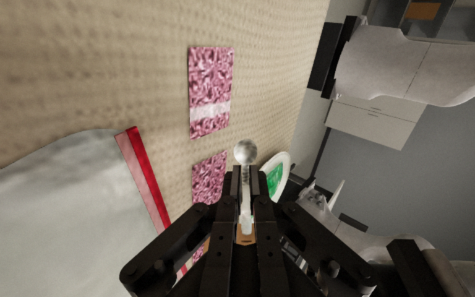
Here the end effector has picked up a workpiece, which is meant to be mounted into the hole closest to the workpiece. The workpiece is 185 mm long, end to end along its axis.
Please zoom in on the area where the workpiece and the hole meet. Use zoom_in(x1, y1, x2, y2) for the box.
zoom_in(190, 180, 290, 280)
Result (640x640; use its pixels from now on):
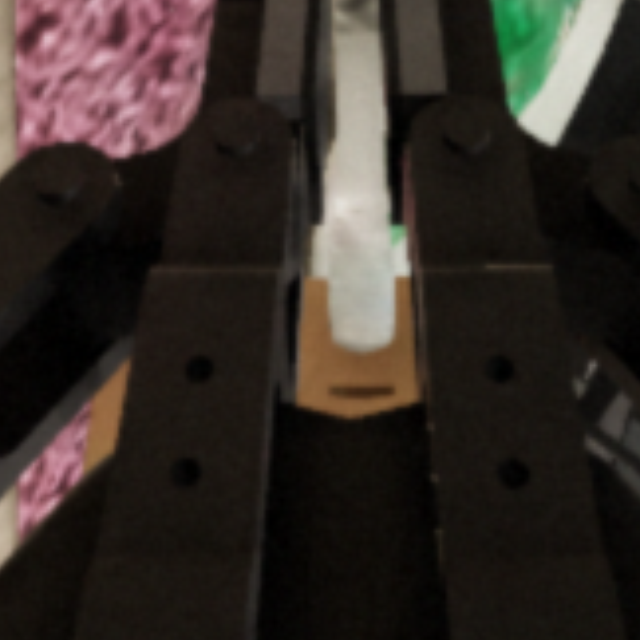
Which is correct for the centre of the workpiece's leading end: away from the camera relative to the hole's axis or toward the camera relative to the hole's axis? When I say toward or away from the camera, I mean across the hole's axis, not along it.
Away
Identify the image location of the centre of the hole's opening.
(361, 392)
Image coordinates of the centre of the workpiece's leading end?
(362, 349)
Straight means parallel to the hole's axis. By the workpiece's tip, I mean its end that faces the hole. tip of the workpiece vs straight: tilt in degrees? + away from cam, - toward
+7°
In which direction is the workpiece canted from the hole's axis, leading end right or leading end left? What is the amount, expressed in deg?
Left, 1°
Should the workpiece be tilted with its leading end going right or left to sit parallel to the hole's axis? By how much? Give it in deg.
Right, 1°
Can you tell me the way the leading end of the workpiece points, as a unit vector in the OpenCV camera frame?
[0.04, 0.67, 0.74]
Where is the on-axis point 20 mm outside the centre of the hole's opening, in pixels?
(358, 347)
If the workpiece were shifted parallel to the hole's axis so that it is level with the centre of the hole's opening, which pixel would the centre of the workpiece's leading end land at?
(364, 375)
